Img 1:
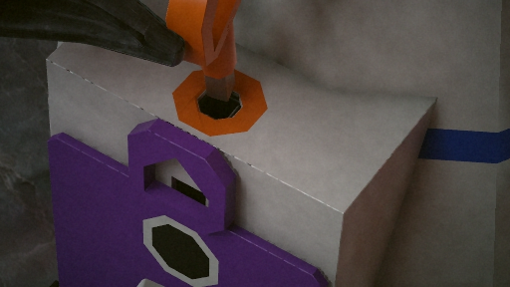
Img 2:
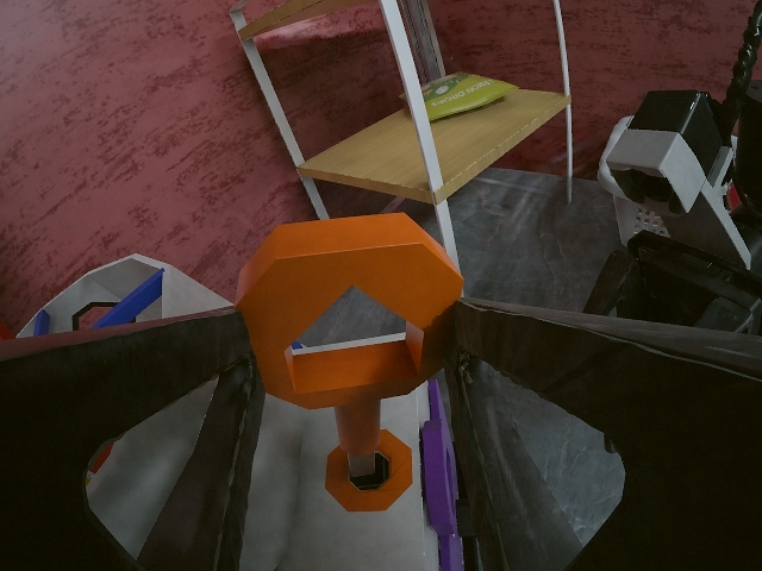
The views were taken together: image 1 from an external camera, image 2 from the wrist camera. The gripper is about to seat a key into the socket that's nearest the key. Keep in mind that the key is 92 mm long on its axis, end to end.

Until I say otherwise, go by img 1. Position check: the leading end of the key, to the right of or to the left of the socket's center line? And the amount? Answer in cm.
right, 0.05 cm

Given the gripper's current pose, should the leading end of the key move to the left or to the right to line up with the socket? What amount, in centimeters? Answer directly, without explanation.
left, 0.05 cm

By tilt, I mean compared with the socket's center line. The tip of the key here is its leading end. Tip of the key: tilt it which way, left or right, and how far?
4° to the left

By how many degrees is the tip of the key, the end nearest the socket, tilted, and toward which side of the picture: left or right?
4° to the right

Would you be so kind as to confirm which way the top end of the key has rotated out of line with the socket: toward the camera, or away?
Toward

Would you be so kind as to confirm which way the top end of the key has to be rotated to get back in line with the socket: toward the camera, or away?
Away

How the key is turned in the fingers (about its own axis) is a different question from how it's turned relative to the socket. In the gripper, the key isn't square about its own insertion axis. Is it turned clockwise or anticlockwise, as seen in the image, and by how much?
anticlockwise, 9°

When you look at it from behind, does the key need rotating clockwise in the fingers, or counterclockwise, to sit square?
clockwise

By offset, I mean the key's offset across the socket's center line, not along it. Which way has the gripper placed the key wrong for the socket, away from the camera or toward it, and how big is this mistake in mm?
Away from the camera, 1.5 mm.

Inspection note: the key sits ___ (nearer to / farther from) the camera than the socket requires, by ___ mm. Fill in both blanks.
Farther from, 1.5 mm

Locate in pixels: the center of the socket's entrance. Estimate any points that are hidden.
(219, 100)

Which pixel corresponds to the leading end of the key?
(221, 93)

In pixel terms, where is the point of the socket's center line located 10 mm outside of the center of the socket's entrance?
(220, 81)

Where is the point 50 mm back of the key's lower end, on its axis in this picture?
(213, 22)

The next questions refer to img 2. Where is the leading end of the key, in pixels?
(361, 468)

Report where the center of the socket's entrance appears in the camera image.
(367, 469)

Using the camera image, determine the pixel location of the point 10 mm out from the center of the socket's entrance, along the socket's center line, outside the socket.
(359, 459)

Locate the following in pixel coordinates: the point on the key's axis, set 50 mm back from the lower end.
(354, 384)

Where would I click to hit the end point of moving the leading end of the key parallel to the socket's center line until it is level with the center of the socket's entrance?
(363, 470)

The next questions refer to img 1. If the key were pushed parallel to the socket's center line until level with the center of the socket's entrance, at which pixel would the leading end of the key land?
(221, 97)
